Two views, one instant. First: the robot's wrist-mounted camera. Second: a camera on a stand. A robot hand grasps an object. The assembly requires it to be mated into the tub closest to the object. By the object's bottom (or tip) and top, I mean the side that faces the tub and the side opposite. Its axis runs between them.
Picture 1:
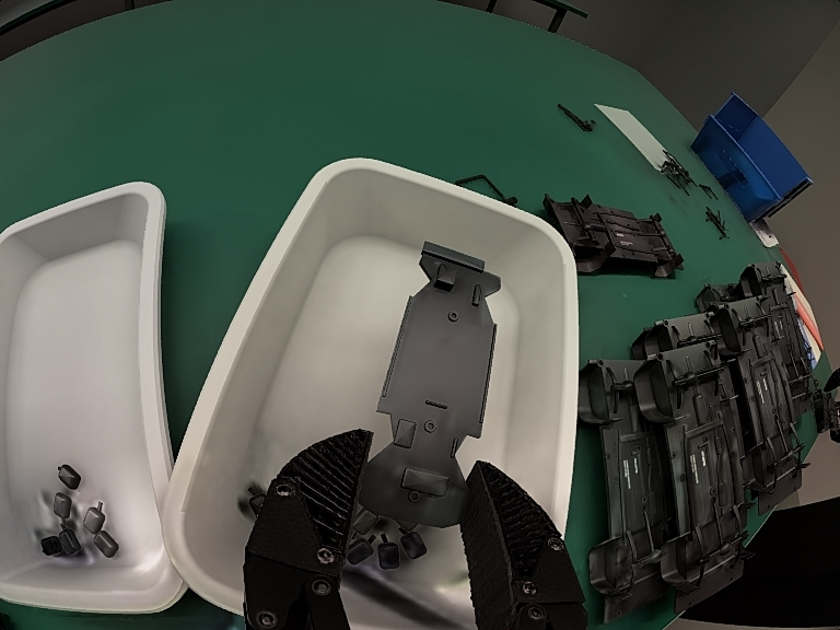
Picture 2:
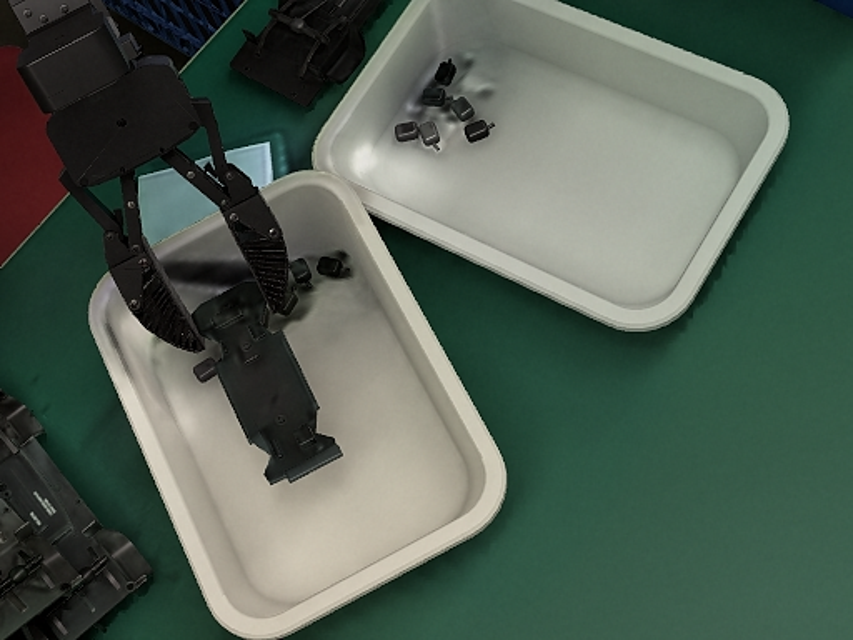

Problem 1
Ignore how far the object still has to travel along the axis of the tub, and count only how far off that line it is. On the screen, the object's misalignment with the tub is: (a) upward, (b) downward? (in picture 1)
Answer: (b) downward
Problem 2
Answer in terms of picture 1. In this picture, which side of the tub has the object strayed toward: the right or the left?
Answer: It has strayed toward the right.
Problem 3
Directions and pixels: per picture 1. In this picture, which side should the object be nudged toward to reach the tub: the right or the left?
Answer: It should be nudged toward the left.
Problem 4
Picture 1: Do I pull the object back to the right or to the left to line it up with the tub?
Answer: left
